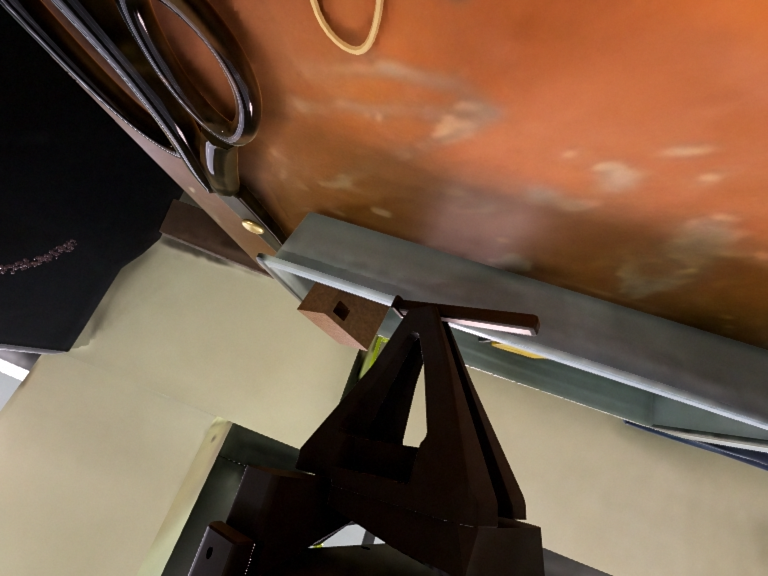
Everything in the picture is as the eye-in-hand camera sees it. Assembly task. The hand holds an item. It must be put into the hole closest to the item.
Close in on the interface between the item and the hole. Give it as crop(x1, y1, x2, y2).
crop(260, 200, 450, 390)
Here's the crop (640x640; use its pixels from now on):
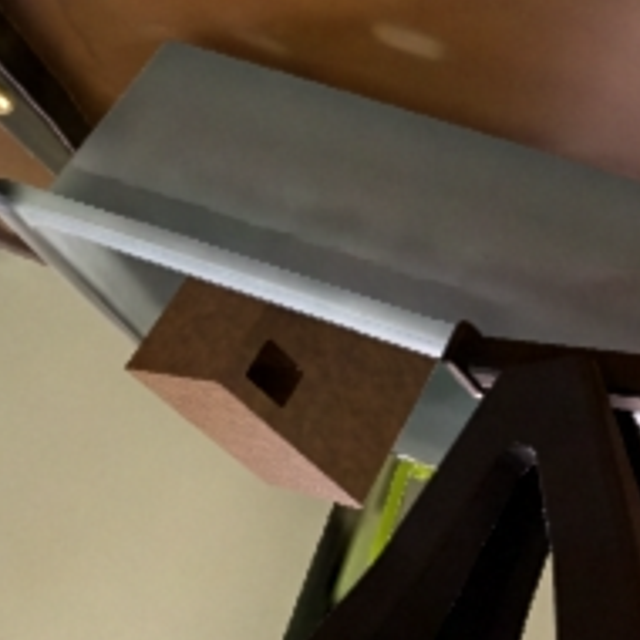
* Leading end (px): (464, 358)
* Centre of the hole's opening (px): (275, 373)
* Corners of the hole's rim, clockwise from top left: (268, 336), (305, 371), (282, 410), (244, 375)
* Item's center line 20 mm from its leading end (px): (567, 372)
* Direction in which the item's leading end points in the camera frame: [-0.70, -0.06, 0.71]
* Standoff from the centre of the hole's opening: 55 mm
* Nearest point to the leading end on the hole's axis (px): (487, 401)
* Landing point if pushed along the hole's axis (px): (251, 338)
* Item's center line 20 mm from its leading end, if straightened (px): (571, 368)
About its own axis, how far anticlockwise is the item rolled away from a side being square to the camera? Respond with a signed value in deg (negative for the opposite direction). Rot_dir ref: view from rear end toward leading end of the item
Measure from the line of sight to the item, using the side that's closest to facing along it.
-29
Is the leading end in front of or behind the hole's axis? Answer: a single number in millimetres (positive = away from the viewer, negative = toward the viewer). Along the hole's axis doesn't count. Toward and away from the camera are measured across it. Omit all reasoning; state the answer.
-7
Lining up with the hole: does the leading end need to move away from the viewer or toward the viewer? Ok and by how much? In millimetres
7 mm away
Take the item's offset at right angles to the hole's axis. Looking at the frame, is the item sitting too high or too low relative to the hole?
Too high
